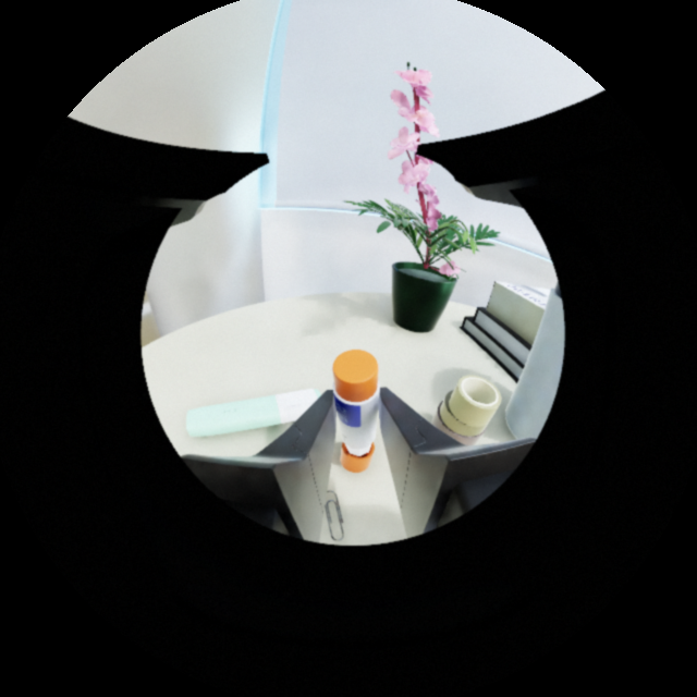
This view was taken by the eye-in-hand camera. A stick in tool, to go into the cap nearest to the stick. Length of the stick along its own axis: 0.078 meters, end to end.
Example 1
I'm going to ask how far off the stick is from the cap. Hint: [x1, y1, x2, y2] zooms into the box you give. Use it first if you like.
[300, 350, 410, 460]
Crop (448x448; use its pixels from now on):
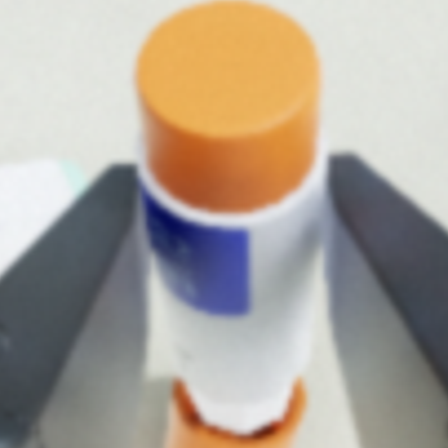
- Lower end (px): [241, 385]
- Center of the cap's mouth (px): [240, 393]
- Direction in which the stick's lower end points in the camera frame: [0.05, 0.71, 0.71]
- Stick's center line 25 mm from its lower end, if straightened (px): [262, 286]
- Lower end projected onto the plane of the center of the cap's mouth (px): [239, 394]

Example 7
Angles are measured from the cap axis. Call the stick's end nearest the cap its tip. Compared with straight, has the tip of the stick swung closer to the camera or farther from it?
farther

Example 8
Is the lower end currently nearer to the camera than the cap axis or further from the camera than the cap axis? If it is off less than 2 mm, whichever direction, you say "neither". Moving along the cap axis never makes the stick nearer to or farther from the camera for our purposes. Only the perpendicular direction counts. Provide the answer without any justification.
neither

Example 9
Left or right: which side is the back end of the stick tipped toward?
Left
